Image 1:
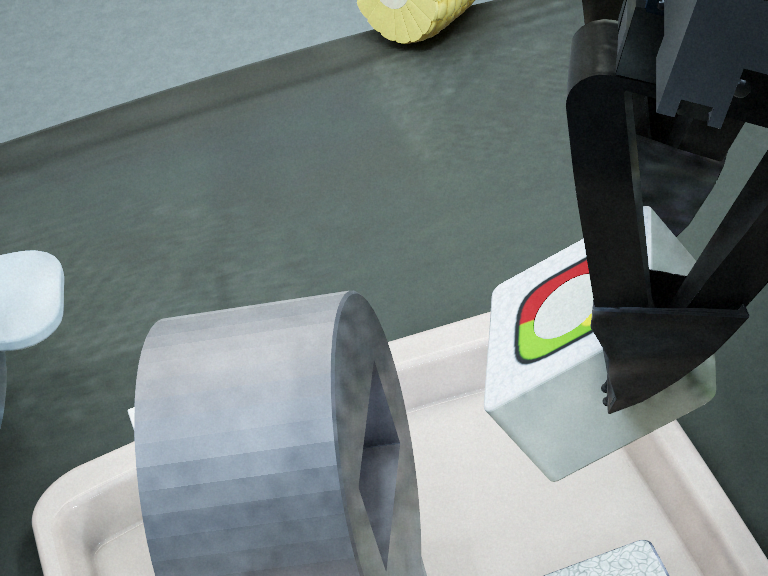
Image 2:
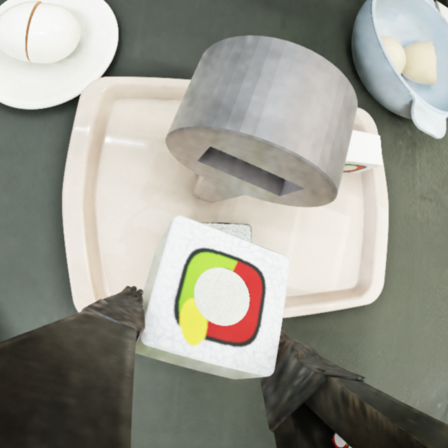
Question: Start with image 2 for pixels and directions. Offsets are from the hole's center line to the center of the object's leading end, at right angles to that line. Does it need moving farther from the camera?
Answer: Yes.

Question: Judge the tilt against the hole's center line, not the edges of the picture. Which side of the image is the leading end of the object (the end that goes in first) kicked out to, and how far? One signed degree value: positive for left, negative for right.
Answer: 6°

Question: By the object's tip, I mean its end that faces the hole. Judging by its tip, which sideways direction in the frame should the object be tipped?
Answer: Right

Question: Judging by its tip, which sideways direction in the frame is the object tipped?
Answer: Left

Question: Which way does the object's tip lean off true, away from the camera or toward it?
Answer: Away

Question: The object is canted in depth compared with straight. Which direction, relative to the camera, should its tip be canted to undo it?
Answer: Toward the camera

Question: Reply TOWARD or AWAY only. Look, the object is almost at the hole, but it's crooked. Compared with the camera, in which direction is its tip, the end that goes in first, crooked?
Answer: AWAY
